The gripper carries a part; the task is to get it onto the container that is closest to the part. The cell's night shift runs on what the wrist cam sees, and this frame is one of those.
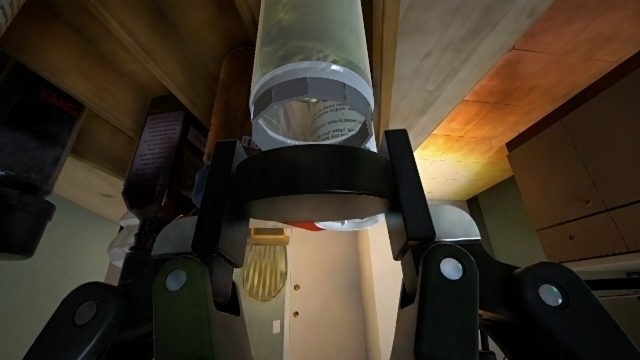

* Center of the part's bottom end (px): [314, 175]
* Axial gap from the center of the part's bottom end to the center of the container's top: 16 mm
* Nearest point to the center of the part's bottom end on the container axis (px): [313, 177]
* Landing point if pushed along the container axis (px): [313, 134]
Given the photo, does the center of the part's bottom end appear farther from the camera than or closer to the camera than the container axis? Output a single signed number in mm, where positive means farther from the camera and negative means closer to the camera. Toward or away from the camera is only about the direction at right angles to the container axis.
-2
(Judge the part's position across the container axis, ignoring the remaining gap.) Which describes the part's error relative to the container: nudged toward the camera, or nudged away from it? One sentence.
It's nudged toward the camera.
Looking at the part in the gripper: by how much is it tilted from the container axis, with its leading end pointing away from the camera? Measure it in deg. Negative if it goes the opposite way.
-8
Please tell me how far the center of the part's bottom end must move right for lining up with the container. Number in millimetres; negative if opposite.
0
